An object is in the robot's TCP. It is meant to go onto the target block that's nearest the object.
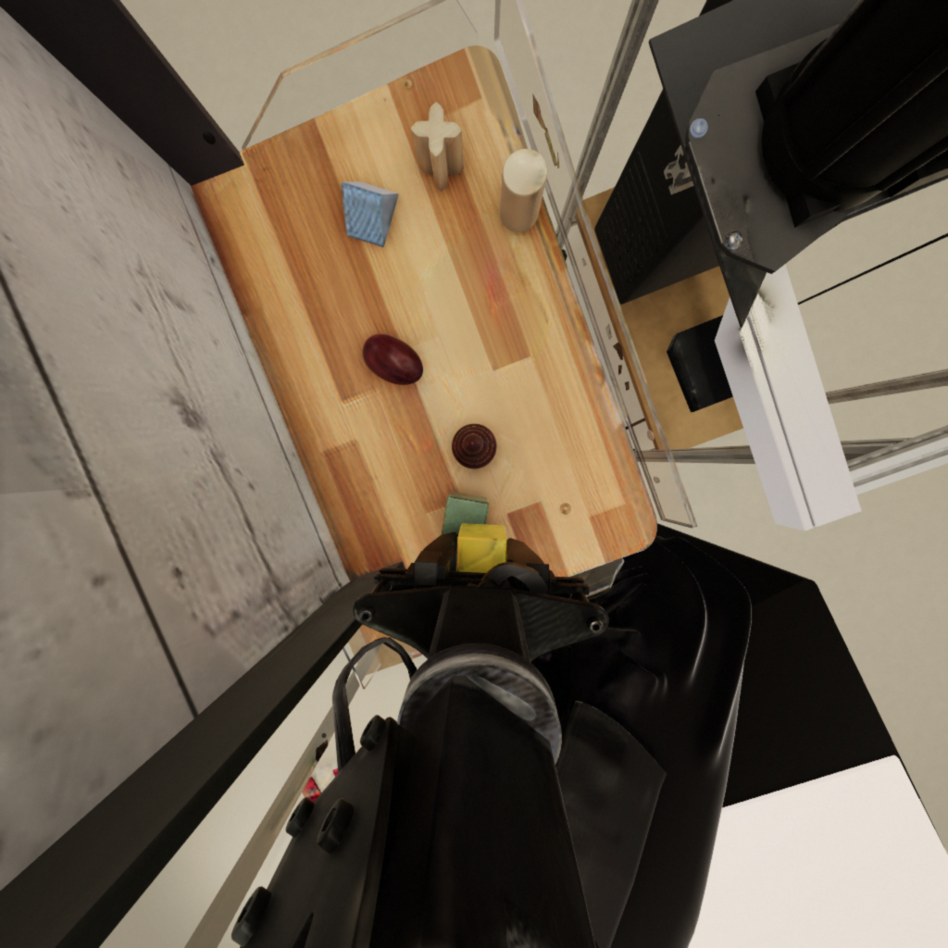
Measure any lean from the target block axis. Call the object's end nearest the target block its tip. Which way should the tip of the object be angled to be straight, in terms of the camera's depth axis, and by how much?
Away from the camera, 3°

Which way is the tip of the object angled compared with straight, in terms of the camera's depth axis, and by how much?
Toward the camera, 3°

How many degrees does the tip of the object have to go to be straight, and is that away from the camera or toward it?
3°, away from the camera

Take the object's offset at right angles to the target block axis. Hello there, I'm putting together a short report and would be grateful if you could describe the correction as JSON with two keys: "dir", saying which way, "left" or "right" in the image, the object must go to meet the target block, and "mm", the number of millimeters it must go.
{"dir": "left", "mm": 14.4}

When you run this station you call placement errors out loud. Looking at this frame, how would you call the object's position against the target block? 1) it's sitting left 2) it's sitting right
2

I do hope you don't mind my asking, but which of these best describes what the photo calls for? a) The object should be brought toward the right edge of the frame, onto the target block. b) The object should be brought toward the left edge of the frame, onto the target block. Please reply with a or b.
b

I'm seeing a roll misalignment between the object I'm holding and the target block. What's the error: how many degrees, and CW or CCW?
7° CCW

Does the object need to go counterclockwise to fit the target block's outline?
No

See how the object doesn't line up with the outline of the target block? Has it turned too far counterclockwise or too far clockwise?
counterclockwise

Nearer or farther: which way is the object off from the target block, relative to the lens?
Nearer
